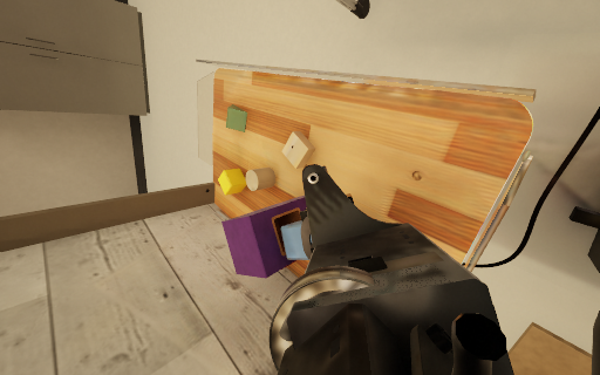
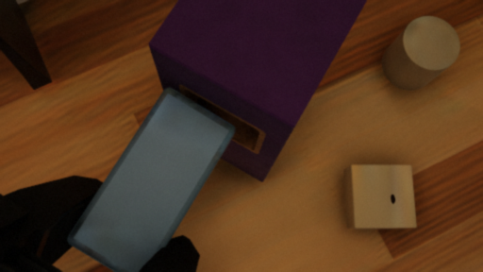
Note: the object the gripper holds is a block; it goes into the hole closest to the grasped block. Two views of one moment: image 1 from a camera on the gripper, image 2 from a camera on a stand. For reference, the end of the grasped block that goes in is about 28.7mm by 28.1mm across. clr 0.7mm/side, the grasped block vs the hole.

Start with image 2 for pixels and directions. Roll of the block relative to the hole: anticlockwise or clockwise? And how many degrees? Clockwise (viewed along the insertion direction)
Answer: clockwise, 6°

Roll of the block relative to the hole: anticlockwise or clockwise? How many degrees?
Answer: clockwise, 6°

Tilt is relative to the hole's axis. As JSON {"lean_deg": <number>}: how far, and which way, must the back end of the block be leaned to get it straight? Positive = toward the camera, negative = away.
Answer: {"lean_deg": 3}

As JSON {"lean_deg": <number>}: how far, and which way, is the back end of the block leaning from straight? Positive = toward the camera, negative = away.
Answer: {"lean_deg": -3}

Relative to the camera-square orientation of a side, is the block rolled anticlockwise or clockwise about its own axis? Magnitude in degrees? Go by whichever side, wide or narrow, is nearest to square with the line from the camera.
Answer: anticlockwise, 5°
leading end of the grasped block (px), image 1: (294, 239)
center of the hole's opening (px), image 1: (291, 230)
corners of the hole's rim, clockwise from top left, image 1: (273, 219), (298, 209), (307, 240), (283, 253)
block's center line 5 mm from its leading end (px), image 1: (298, 238)
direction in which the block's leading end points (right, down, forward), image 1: [-0.72, 0.20, 0.66]
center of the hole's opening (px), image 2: (221, 121)
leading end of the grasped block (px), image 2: (201, 113)
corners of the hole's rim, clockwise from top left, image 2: (184, 88), (260, 131), (253, 151), (189, 114)
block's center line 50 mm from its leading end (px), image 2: (125, 234)
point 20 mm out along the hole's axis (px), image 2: (192, 168)
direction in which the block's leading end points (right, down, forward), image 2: [0.51, -0.84, 0.18]
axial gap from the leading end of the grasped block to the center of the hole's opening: 1.1 mm
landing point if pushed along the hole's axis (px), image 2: (203, 111)
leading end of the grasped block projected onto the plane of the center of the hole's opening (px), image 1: (293, 239)
